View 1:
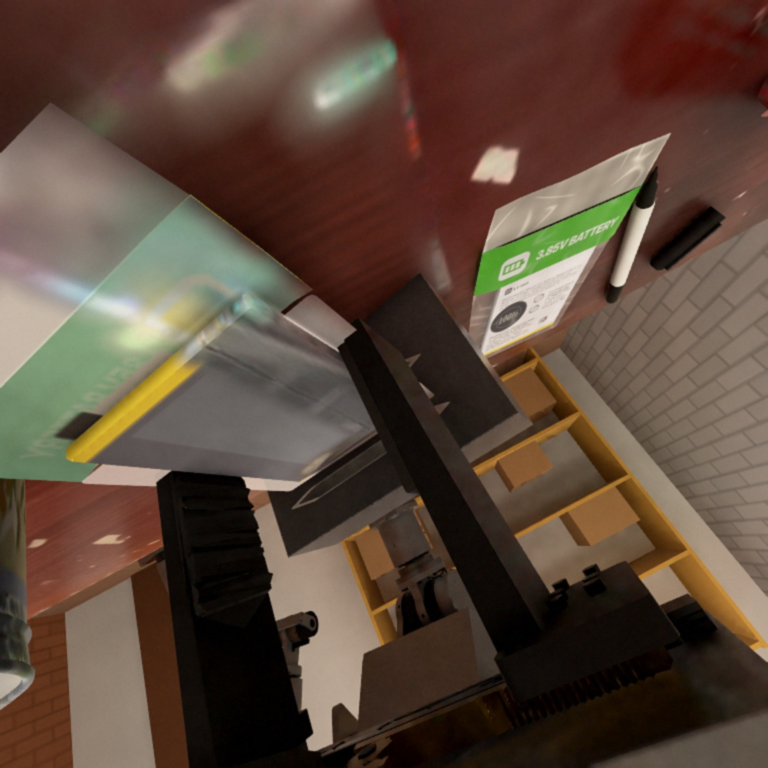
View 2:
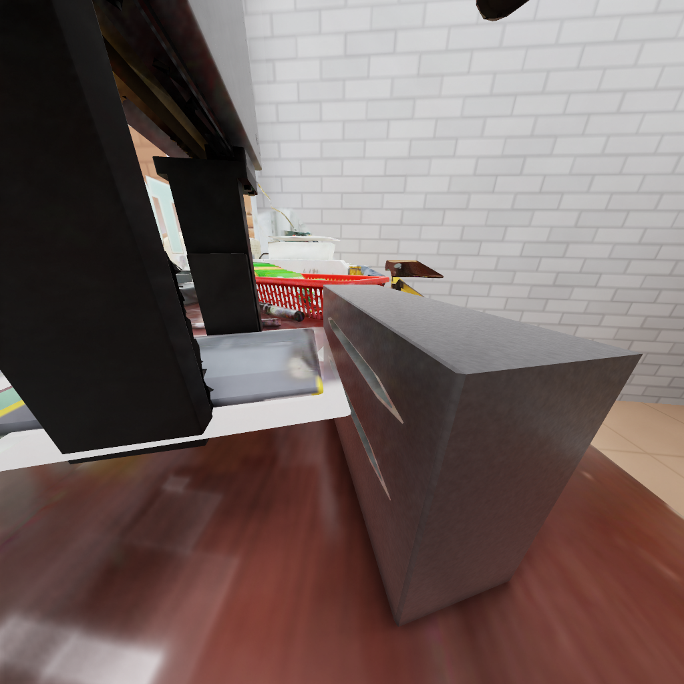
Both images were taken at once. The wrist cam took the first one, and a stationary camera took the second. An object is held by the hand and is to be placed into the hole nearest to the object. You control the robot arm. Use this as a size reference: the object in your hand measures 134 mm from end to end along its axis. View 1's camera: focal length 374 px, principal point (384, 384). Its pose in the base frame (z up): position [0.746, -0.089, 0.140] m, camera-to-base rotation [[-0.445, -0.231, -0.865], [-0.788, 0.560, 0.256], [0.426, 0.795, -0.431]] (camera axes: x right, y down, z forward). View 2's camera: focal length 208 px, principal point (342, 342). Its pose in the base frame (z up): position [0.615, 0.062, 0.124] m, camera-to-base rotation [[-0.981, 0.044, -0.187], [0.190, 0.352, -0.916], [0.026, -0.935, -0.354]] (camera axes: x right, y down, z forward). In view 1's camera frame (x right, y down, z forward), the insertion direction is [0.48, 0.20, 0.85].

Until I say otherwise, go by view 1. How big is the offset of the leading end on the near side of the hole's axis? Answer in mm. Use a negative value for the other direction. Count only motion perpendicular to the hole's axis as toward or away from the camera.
0.6
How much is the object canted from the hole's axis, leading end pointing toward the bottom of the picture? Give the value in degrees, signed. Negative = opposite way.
5
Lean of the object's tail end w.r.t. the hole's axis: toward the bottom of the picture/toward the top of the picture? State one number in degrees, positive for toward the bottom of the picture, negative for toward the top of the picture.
-5
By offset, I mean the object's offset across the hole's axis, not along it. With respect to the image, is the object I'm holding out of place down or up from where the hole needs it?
up
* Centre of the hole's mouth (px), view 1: (364, 459)
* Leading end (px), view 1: (360, 445)
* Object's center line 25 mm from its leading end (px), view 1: (326, 436)
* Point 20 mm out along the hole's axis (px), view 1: (338, 458)
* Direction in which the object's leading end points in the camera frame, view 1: [0.47, 0.28, 0.83]
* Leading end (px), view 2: (333, 352)
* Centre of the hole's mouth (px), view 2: (347, 345)
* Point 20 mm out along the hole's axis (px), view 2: (300, 348)
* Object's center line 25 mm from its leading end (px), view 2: (275, 359)
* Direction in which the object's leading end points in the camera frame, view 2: [0.98, -0.11, 0.16]
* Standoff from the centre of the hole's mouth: 5.4 mm
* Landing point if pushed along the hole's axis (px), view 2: (344, 351)
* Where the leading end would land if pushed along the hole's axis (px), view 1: (366, 446)
